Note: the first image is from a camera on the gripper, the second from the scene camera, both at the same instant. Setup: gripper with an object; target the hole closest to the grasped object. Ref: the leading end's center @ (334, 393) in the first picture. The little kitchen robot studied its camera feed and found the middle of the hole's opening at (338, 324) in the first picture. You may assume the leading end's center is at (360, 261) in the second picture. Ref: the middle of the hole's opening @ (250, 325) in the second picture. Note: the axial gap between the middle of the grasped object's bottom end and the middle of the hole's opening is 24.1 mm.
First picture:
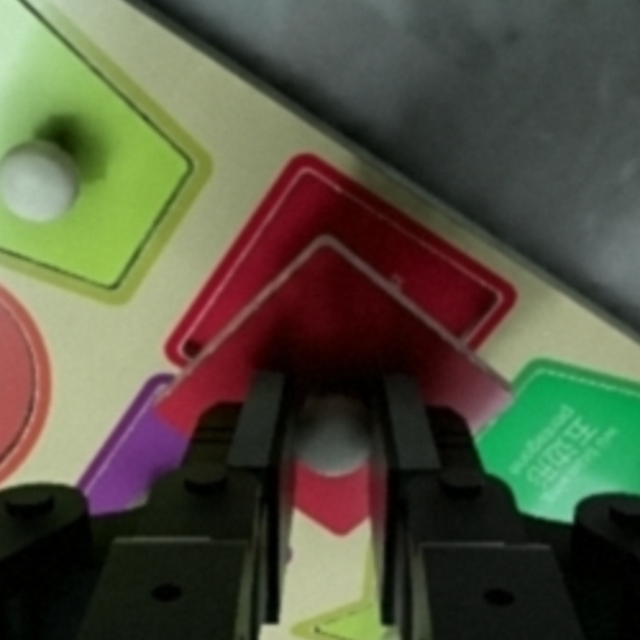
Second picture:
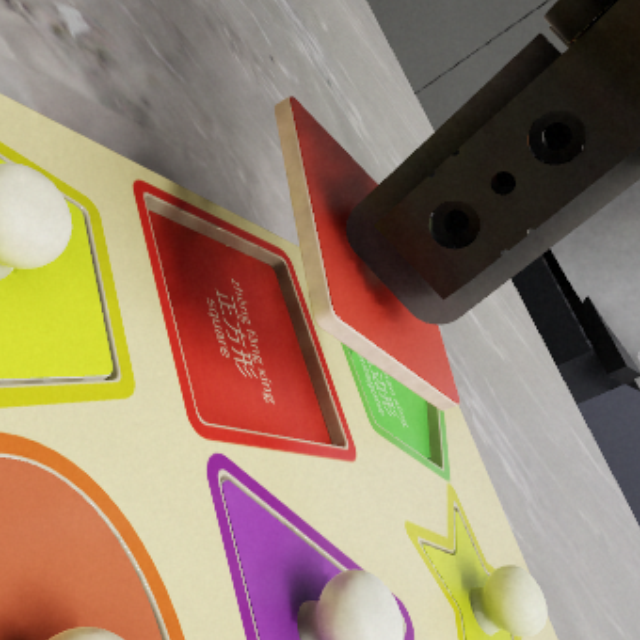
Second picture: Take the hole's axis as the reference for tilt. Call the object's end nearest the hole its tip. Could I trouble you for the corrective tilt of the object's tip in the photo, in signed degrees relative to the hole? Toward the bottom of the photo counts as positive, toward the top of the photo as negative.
+5°

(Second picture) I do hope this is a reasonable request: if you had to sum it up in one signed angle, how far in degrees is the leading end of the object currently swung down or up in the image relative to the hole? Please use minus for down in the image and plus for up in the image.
+5°

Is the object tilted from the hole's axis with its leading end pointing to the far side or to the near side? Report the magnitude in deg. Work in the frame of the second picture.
0°

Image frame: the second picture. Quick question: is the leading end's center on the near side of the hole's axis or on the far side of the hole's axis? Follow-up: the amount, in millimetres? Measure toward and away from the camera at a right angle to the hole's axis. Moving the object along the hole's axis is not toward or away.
0.6 mm to the near side

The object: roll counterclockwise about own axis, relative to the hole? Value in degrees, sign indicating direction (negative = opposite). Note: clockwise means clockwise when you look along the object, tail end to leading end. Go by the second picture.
-9

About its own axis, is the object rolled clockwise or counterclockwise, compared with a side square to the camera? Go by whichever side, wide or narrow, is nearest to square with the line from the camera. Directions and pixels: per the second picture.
Clockwise
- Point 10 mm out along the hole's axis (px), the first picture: (338, 350)
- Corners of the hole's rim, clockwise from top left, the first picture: (304, 166), (503, 296), (368, 459), (177, 351)
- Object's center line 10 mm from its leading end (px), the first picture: (333, 431)
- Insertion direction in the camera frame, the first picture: [-0.02, -0.46, 0.89]
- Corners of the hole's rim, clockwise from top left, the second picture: (143, 191), (284, 259), (349, 448), (200, 422)
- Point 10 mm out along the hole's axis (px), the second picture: (293, 299)
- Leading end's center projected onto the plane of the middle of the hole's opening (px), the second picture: (250, 327)
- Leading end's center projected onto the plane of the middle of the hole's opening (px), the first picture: (335, 325)
